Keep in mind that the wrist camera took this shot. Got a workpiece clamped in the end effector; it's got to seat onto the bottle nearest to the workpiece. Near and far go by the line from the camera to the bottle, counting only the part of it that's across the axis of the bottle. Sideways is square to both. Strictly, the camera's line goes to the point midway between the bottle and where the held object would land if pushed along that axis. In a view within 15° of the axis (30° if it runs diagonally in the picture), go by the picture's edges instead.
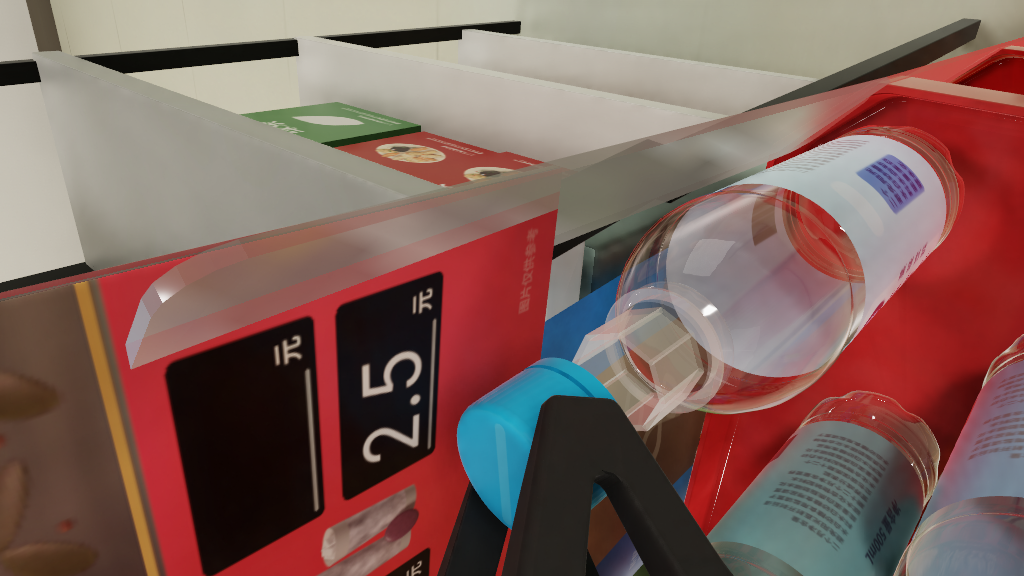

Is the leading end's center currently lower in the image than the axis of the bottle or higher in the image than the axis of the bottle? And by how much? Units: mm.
1.9 mm lower
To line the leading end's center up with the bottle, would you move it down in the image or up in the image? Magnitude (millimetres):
1.9 mm up
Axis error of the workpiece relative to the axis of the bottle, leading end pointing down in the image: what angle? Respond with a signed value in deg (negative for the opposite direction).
-1
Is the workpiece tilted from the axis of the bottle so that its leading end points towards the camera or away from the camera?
towards
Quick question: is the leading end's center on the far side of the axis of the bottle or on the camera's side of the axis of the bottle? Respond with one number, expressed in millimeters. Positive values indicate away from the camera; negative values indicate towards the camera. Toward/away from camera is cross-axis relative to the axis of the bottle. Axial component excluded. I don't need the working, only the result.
+2.4
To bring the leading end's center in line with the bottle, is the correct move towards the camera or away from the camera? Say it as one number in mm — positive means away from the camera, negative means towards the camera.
-2.4
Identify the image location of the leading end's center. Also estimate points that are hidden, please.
[574, 423]
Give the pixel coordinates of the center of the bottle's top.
[615, 382]
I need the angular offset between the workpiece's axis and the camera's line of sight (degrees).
54
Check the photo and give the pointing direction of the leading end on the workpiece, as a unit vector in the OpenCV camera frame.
[0.71, -0.36, 0.61]
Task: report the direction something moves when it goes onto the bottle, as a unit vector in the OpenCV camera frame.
[0.67, -0.30, 0.68]
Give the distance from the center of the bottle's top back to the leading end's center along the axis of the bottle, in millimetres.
14.5
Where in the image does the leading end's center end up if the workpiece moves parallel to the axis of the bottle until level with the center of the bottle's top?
[614, 394]
